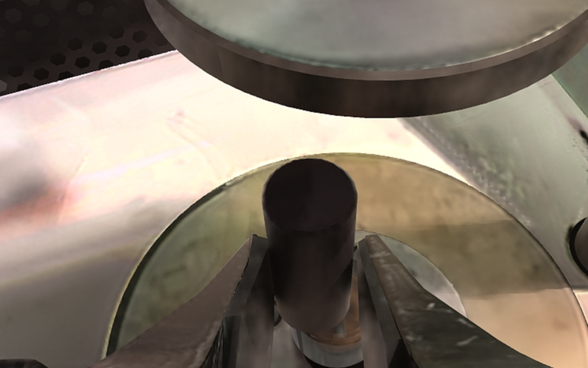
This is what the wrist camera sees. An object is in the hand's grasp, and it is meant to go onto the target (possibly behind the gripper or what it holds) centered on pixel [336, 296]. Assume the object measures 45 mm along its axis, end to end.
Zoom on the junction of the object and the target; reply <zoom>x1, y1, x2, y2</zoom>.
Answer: <zoom>180, 118, 430, 368</zoom>
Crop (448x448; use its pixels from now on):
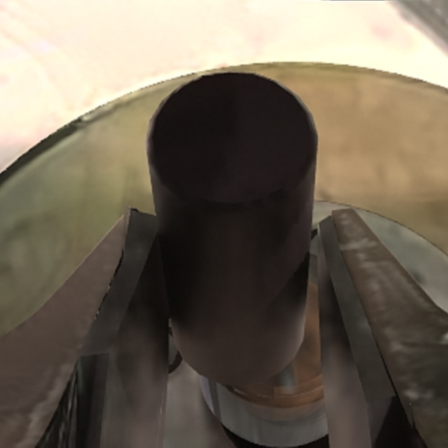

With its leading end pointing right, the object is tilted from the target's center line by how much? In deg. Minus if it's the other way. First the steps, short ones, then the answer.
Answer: Leading end at [238, 324]
30 mm back along its center line: [234, 209]
If it were straight, that would be at [234, 210]
The difference has a component of 0.4 px left
At about 8.79 px/mm, that's 0.4 / 8.79 = 0.0 mm
Its rear end leans asin(0.0 / 30) = 0° that way
=> 0

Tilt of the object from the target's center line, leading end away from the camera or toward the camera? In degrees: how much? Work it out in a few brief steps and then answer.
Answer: Leading end at [238, 324]
30 mm back along its center line: [234, 209]
If it were straight, that would be at [234, 210]
The difference has a component of 0.6 px away from the camera
At about 7.6 px/mm, that's 0.6 / 7.6 = 0.1 mm
Its rear end leans asin(0.1 / 30) = 0° that way
=> 0 deg

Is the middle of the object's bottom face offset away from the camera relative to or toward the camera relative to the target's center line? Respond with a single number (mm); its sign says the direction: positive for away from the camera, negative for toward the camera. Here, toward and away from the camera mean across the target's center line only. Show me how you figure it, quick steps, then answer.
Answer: Leading end at [238, 324], target at [281, 320]
Gap along the axis ≈ 5.8 mm
Pushed straight on, it lands at [238, 342]
Its miss has a component of 22.9 px toward the camera
Scale that way ≈ 6.63 px/mm
Offset = 22.9 / 6.63 = 3.5 mm
=> -3.5
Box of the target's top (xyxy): [196, 245, 367, 402]
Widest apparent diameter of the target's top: 173 px
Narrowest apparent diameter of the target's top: 157 px
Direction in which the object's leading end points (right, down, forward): [0.04, 0.58, 0.81]
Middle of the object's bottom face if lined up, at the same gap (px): [281, 301]
